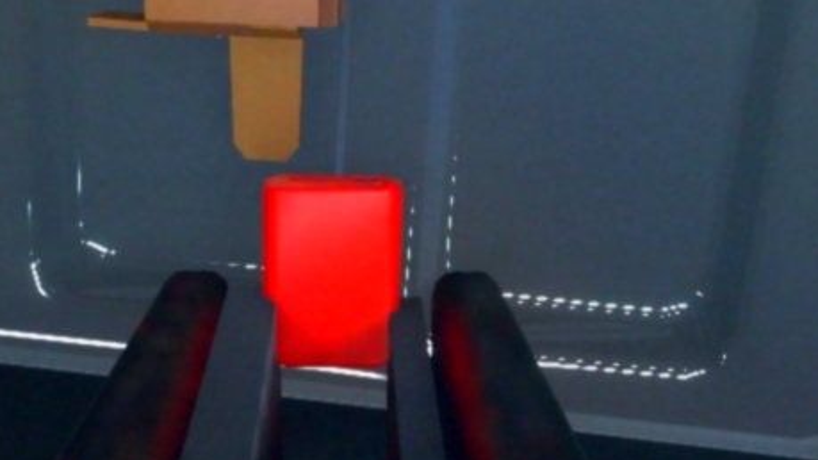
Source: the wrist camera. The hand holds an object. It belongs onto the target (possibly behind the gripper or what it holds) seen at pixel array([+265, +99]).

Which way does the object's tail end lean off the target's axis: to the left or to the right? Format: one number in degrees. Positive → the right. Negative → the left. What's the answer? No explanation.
8
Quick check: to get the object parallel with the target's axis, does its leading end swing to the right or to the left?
right
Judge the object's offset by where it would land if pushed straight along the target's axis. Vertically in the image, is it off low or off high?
Low
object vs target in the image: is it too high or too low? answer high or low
low
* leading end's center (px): [332, 260]
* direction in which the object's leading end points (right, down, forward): [0.00, -0.30, 0.95]
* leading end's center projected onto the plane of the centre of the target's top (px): [342, 240]
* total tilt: 8°
